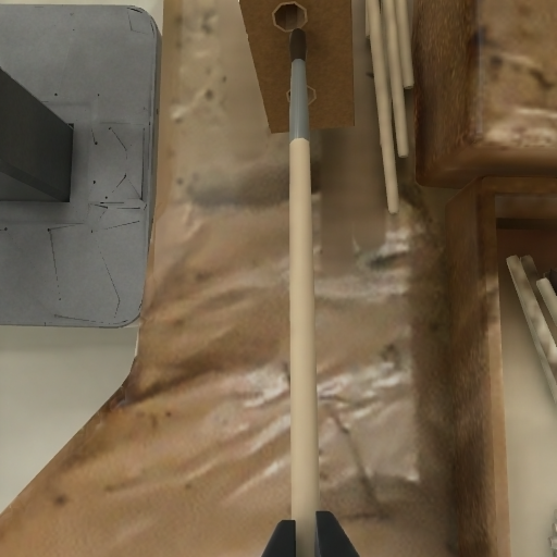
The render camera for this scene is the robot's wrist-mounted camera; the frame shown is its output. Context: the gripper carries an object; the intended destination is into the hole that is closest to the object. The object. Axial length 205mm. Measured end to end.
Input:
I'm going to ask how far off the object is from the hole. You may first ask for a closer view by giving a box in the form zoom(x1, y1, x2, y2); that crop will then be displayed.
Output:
zoom(240, 0, 350, 110)
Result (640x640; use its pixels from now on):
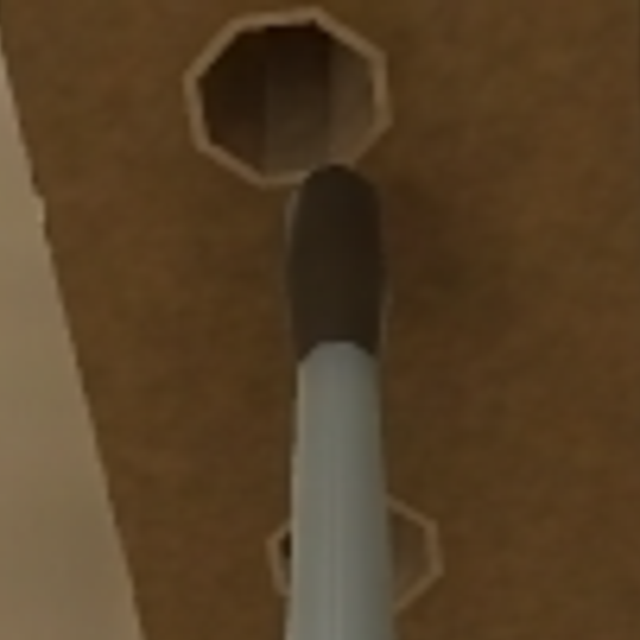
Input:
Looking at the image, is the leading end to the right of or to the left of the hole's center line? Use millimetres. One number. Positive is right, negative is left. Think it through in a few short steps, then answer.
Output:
Leading end at [334, 163], hole at [287, 100]
Gap along the axis ≈ 1.2 mm
Pushed straight in, it lands at [334, 149]
Its miss has a component of 46.4 px right
Scale that way ≈ 17.06 px/mm
Offset = 46.4 / 17.06 = 2.7 mm
Final answer: 2.7
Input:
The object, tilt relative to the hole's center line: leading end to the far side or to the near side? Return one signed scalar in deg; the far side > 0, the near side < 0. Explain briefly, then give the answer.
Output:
If it were straight, the object would be seen about 41° from end-on
It's seen about 36° from end-on
Its back end leans 41 - 36 = 5° to the near side, so its leading end points to the far side
Final answer: 5
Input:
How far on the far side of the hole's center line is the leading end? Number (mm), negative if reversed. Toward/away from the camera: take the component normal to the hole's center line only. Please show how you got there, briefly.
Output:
Leading end at [334, 163], hole at [287, 100]
Gap along the axis ≈ 1.2 mm
Pushed straight in, it lands at [334, 149]
Its miss has a component of 49.5 px to the far side
Scale that way ≈ 14.49 px/mm
Offset = 49.5 / 14.49 = 3.4 mm
Final answer: 3.4
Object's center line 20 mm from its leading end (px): [338, 397]
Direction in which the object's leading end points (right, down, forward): [0.00, -0.88, 0.48]
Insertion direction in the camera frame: [0.01, -0.91, 0.41]
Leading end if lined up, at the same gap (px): [287, 115]
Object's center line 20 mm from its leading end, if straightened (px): [336, 418]
